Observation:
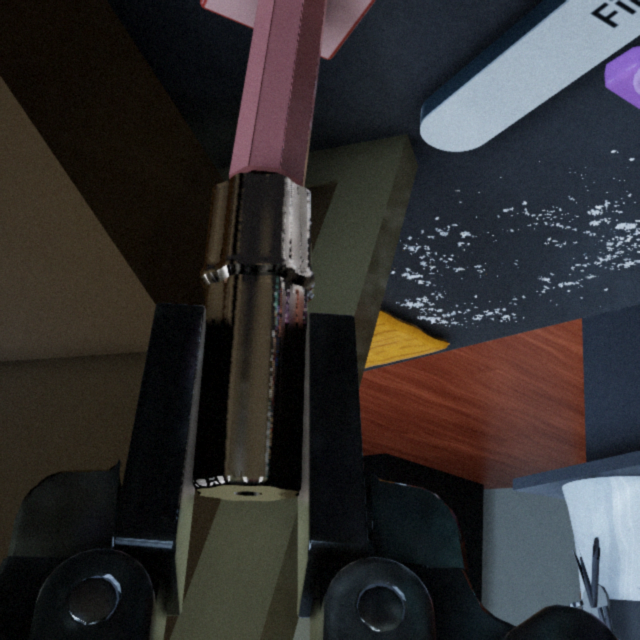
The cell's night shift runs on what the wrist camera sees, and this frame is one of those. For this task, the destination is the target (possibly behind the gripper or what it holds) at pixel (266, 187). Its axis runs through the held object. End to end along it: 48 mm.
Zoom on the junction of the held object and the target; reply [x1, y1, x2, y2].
[30, 10, 420, 400]
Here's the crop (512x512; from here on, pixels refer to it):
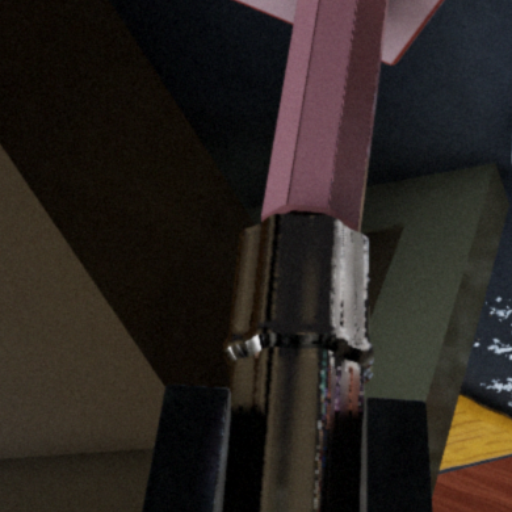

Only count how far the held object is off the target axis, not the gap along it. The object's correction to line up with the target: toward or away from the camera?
Away

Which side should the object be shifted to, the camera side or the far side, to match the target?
The far side, 3.8 mm.

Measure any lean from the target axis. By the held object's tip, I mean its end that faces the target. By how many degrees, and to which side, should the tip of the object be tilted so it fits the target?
5° to the right

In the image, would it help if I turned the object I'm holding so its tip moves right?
Yes

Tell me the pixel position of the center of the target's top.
(310, 232)

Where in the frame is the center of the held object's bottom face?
(304, 249)

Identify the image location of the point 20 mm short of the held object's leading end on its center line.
(297, 396)

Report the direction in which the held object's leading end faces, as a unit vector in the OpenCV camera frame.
[0.01, -0.93, 0.37]

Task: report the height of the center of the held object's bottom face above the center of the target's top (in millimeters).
4.8

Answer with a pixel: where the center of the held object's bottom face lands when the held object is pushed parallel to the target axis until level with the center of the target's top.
(309, 216)

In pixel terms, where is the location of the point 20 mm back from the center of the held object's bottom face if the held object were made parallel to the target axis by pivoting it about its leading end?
(282, 395)
